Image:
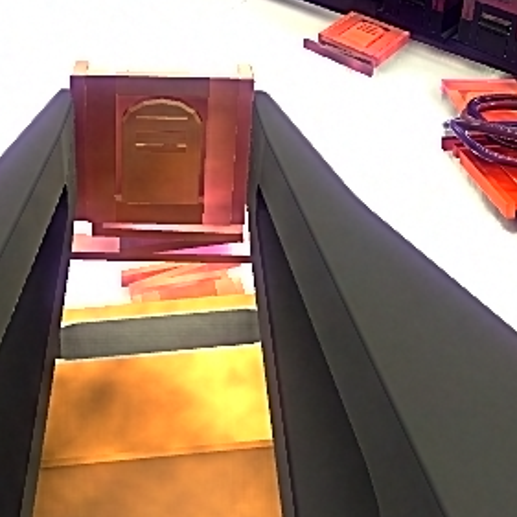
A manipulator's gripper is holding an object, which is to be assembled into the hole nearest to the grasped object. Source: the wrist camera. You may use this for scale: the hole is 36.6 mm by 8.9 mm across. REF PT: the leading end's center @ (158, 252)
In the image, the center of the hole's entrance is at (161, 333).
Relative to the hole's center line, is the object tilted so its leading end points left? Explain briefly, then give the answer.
Leading end at (158, 252)
30 mm back along its center line: (162, 102)
If it were straight, that would be at (147, 83)
The difference has a component of 12.5 px right
At about 6.03 px/mm, that's 12.5 / 6.03 = 2.1 mm
Its rear end leans asin(2.1 / 30) = 4° that way, so its leading end points left
=> Yes
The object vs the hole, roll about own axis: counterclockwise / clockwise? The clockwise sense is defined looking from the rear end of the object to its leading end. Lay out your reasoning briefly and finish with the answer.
Across its leading end, its midline runs from (64, 251) to (251, 254)
Matched to the hole, that would run from (64, 254) to (251, 251)
So it's rolled about 2° clockwise
=> Clockwise
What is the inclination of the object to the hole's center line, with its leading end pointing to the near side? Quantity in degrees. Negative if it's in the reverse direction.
-14
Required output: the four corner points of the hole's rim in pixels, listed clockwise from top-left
(60, 324), (260, 307), (269, 342), (52, 361)
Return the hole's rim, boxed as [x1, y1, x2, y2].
[52, 307, 269, 361]
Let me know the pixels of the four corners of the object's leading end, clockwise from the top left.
(66, 241), (250, 245), (253, 264), (62, 260)
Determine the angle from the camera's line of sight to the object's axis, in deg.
45°
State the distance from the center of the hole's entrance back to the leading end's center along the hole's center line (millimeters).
14.6 mm
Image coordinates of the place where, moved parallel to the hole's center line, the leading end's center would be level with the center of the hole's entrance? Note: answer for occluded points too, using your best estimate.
(163, 333)
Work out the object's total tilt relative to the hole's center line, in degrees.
14°
